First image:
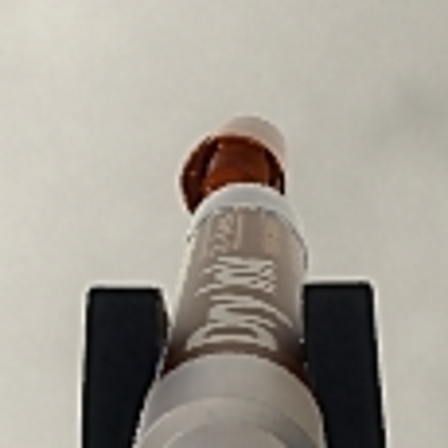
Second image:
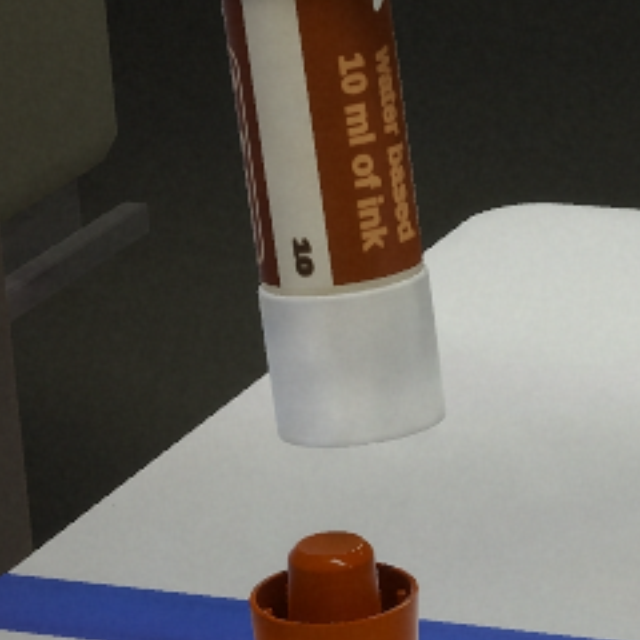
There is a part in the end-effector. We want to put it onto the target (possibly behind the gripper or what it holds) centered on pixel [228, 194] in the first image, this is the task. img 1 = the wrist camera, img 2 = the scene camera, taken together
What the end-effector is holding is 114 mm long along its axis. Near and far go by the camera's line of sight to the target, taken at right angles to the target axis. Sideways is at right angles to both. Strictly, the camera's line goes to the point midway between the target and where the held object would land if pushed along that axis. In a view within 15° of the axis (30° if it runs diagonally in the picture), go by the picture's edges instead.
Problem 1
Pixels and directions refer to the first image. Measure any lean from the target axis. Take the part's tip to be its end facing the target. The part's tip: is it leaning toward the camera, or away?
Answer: away
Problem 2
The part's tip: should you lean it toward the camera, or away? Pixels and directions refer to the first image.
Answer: toward
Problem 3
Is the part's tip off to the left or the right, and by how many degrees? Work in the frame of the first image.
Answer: The left, 4°
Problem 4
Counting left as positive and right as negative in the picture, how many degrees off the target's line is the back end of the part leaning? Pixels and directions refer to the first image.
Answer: -4°
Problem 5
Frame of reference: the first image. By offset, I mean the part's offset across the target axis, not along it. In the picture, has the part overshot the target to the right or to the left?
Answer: It has overshot to the right.
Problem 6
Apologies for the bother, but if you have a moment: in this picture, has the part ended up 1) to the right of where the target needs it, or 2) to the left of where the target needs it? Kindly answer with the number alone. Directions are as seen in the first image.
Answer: 1
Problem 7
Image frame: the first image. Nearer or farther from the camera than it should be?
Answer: farther
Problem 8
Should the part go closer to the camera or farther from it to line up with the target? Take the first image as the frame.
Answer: Closer
